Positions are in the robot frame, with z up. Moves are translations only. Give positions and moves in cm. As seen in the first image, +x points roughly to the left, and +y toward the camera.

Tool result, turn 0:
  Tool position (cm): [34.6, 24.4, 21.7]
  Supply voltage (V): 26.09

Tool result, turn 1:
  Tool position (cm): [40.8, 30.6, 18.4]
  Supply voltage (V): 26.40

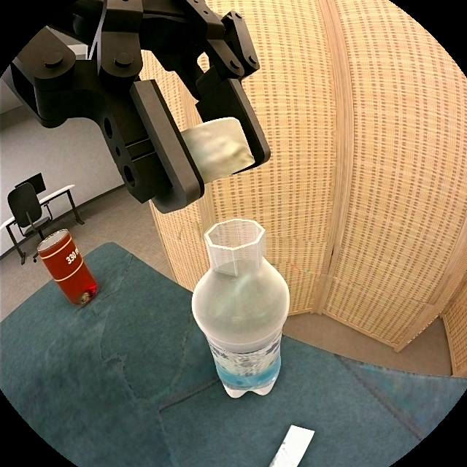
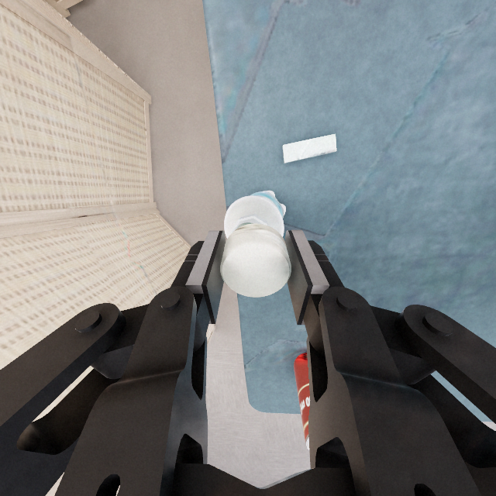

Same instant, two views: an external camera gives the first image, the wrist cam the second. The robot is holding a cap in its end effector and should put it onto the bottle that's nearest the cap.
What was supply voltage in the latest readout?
26.40 V
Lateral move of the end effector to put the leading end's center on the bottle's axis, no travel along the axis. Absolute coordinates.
[40.3, 30.4, 18.4]
